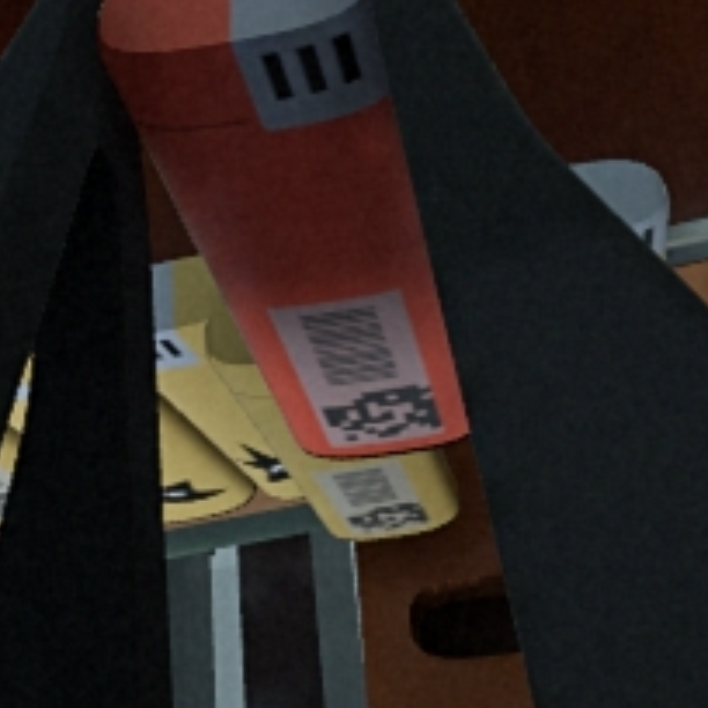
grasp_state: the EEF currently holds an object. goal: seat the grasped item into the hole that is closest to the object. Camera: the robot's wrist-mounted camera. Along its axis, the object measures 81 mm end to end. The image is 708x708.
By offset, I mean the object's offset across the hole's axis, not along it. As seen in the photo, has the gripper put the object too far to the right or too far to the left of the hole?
It has put it too far to the left.

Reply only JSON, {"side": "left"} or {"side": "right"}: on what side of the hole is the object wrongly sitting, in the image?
{"side": "left"}

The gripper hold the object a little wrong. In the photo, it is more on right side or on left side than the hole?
Left side

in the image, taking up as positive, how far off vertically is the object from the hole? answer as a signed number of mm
+5.2 mm

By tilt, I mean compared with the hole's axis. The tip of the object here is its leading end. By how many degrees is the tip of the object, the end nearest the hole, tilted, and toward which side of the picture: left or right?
2° to the right

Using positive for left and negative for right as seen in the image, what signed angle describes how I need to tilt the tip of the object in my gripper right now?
2°

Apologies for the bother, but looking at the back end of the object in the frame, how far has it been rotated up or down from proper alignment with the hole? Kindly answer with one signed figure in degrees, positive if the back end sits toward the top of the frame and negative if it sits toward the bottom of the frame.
+5°
